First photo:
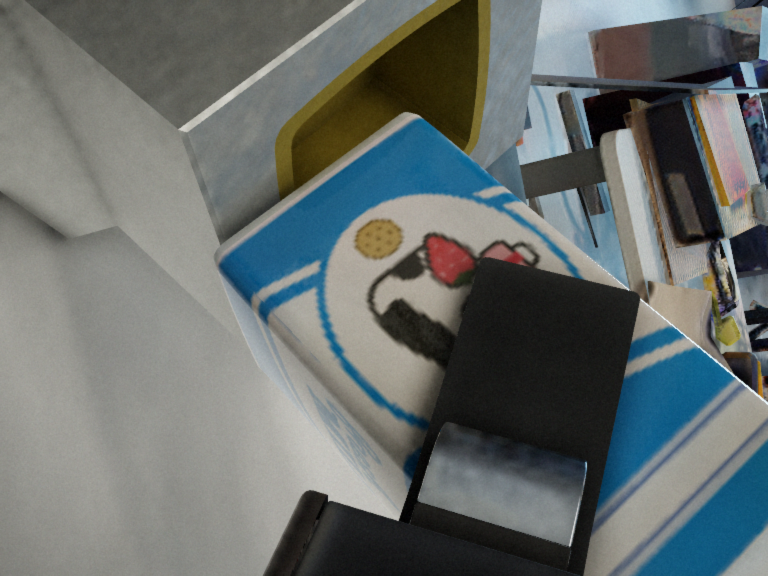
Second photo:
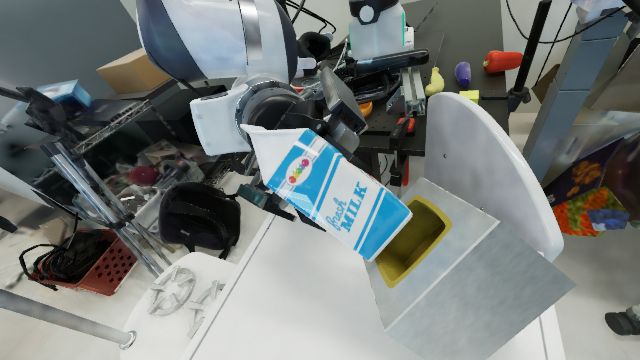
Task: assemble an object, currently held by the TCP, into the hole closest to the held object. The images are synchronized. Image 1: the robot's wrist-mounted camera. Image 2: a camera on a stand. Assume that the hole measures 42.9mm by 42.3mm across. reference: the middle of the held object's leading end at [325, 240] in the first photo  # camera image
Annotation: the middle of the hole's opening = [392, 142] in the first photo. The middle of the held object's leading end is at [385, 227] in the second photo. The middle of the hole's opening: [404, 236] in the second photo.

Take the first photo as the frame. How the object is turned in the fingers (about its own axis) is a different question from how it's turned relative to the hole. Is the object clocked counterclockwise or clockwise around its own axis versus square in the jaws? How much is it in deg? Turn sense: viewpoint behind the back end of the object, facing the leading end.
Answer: Clockwise, 1 degree
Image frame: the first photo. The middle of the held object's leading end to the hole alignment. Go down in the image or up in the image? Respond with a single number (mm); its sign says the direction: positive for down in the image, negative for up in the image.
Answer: -20.0
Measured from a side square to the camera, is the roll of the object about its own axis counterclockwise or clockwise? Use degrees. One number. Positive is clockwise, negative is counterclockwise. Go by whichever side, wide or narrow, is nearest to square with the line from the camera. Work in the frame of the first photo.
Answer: 17
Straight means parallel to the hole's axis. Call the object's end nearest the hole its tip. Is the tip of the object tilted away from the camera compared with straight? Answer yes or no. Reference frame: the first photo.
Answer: yes
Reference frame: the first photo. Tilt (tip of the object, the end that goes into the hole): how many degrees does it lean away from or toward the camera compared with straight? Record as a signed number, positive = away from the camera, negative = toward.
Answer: 2°
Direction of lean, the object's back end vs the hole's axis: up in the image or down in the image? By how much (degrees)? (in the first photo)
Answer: Down, 4 degrees
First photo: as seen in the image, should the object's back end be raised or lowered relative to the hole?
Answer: it should be raised.
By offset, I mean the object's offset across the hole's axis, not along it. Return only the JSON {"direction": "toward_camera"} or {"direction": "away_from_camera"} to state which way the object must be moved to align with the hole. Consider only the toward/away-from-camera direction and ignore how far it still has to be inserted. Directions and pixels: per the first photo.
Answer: {"direction": "away_from_camera"}
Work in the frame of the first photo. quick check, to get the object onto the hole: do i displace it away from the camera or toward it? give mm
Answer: away from the camera, 2.2 mm
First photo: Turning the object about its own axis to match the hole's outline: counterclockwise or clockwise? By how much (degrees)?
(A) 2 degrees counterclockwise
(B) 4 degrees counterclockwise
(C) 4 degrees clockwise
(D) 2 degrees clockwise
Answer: D
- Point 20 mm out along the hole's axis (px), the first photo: [482, 208]
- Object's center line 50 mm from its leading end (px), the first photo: [544, 453]
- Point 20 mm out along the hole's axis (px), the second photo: [377, 216]
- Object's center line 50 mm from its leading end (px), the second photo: [324, 181]
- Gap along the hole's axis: 2.4 mm
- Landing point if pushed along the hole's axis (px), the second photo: [388, 229]
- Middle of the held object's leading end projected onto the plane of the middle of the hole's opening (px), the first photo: [315, 232]
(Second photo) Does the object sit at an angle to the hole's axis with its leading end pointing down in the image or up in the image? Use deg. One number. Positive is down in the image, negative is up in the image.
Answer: 1
